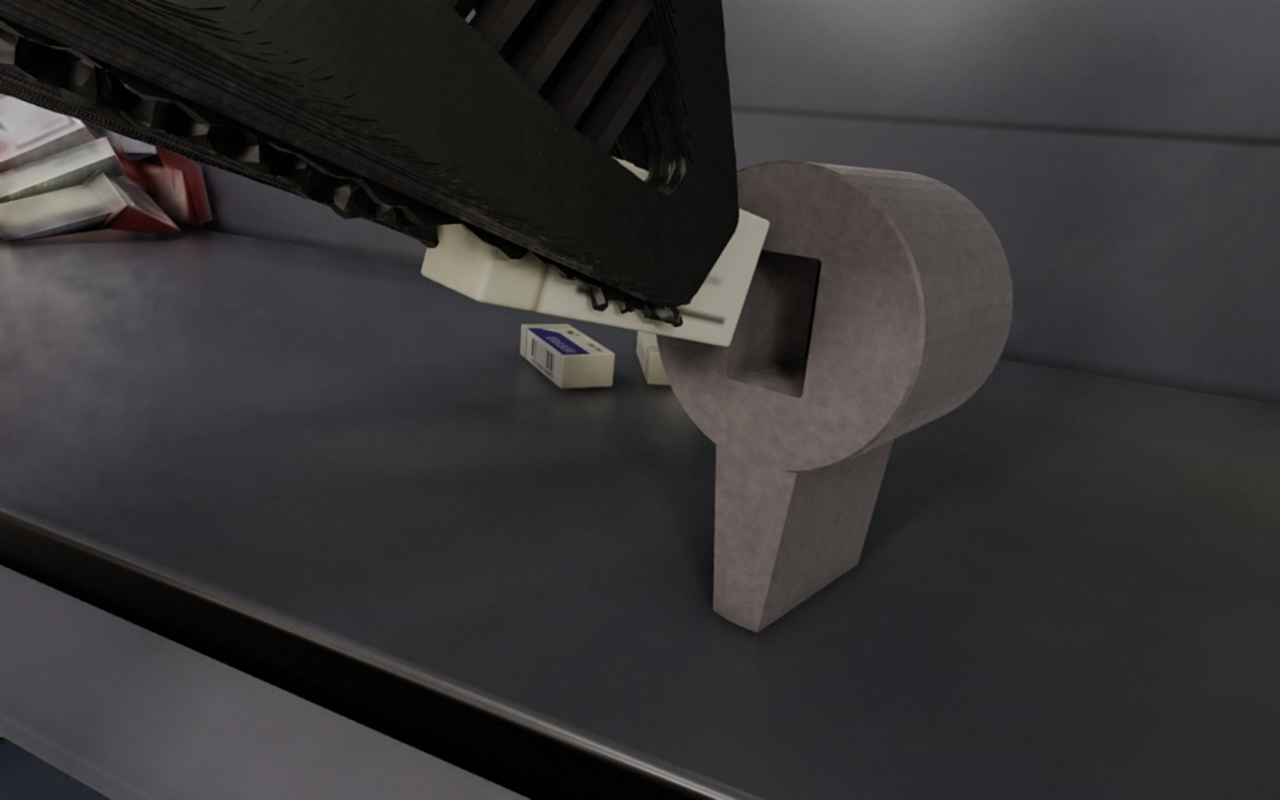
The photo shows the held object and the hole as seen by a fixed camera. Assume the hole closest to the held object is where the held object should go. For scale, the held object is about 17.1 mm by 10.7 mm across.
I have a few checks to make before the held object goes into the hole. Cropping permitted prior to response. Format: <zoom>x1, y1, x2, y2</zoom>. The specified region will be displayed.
<zoom>530, 80, 930, 480</zoom>
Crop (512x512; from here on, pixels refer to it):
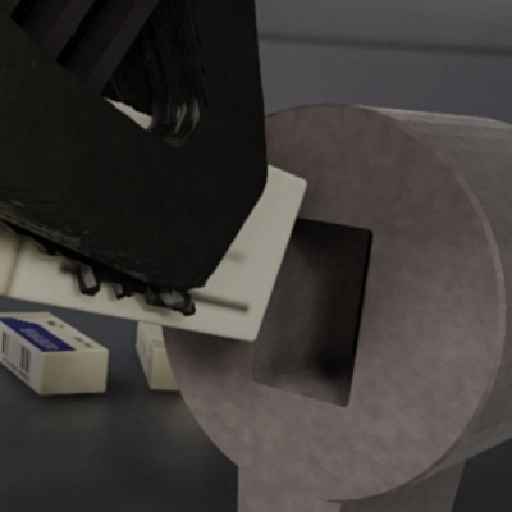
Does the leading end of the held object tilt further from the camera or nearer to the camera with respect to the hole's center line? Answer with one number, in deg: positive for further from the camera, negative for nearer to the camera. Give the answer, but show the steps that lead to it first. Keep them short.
Leading end at (243, 250)
10 mm back along its center line: (184, 233)
If it were straight, that would be at (183, 256)
The difference has a component of 2.3 px nearer to the camera
At about 8.0 px/mm, that's 2.3 / 8.0 = 0.3 mm
Its rear end leans asin(0.3 / 10) = 2° that way, so its leading end points further from the camera
So: 2
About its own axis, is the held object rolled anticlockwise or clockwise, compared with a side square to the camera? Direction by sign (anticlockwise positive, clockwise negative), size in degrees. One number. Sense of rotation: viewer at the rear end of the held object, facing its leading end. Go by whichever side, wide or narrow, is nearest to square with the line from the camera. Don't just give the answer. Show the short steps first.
Across its leading end, its midline runs from (217, 328) to (268, 170)
Square to the camera, that would run from (219, 328) to (267, 170)
So it's rolled about 1° clockwise
So: -1
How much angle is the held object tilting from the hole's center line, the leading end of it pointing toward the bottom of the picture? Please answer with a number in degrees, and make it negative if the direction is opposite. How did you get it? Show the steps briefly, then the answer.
Leading end at (243, 250)
10 mm back along its center line: (184, 233)
If it were straight, that would be at (183, 256)
The difference has a component of 22.5 px toward the top of the picture
At about 10.35 px/mm, that's 22.5 / 10.35 = 2.2 mm
Its rear end leans asin(2.2 / 10) = 13° that way, so its leading end points toward the bottom of the picture
So: 13
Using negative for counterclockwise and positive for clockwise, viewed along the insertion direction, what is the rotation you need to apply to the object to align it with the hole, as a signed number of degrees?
-6°
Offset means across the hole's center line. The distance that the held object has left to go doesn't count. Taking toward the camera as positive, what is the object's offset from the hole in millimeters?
-1.8 mm
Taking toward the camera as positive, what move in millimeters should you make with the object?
1.8 mm
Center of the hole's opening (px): (308, 309)
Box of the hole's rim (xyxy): [250, 213, 373, 408]
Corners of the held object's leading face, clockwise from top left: (229, 160), (310, 181), (256, 343), (181, 313)
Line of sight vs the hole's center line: 33°
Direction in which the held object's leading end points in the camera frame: [0.65, 0.05, 0.76]
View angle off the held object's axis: 37°
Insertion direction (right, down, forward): [0.66, -0.17, 0.73]
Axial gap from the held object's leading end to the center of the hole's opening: 8.4 mm
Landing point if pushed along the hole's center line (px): (287, 246)
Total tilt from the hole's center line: 13°
